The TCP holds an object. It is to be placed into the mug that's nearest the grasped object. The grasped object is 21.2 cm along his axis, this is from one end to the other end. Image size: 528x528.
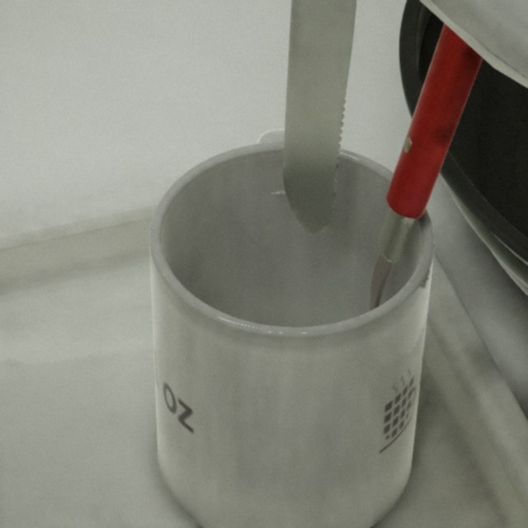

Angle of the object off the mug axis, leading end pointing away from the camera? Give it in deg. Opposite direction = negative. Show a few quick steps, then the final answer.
Leading end at [313, 232]
50 mm back along its center line: [324, 107]
If it were straight, that would be at [319, 95]
The difference has a component of 11.2 px towards the camera
At about 2.38 px/mm, that's 11.2 / 2.38 = 4.7 mm
Its tail end leans asin(4.7 / 50) = 5° that way, so its leading end points away from the camera
Final answer: 5
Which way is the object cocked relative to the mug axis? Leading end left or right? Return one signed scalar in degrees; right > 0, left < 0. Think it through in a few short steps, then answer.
Leading end at [313, 232]
50 mm back along its center line: [324, 107]
If it were straight, that would be at [319, 95]
The difference has a component of 5.2 px right
At about 3.77 px/mm, that's 5.2 / 3.77 = 1.4 mm
Its tail end leans asin(1.4 / 50) = 2° that way, so its leading end points left
Final answer: -2
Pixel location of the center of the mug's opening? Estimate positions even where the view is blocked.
[292, 231]
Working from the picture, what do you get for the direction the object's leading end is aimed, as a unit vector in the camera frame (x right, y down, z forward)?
[-0.04, 0.65, 0.76]
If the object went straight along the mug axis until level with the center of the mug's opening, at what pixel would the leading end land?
[313, 239]
